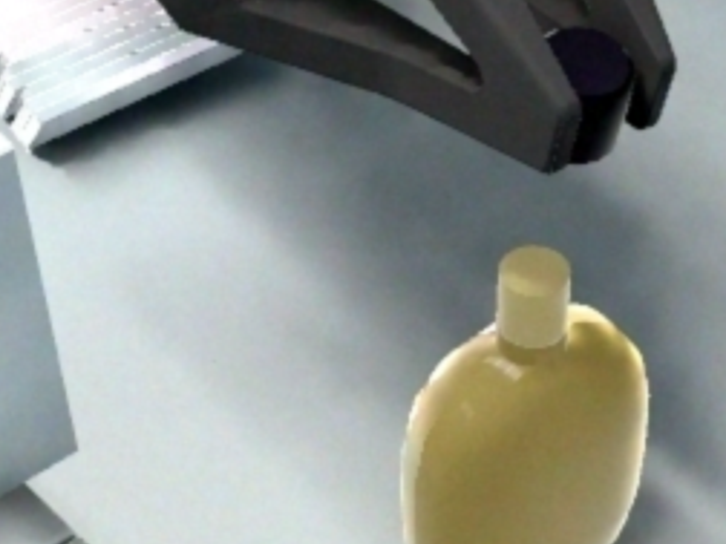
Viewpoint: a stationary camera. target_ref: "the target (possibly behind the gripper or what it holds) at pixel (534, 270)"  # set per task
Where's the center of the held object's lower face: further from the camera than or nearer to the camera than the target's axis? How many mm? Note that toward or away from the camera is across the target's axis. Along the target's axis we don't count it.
1 mm nearer
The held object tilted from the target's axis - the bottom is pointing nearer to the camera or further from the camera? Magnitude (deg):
7.0° further
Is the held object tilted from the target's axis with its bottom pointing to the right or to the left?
left
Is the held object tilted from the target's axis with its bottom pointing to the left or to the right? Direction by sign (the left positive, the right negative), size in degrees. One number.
+6.5
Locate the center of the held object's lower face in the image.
[568, 127]
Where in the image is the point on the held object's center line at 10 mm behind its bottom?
[579, 80]
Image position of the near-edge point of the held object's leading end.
[566, 166]
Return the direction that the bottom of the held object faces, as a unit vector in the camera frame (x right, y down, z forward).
[-0.18, 0.51, 0.84]
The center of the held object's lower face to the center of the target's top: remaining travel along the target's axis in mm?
30 mm
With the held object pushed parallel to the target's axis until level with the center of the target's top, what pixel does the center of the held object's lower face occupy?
[559, 275]
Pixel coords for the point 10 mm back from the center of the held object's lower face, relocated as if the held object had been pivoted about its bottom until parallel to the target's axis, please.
[572, 73]
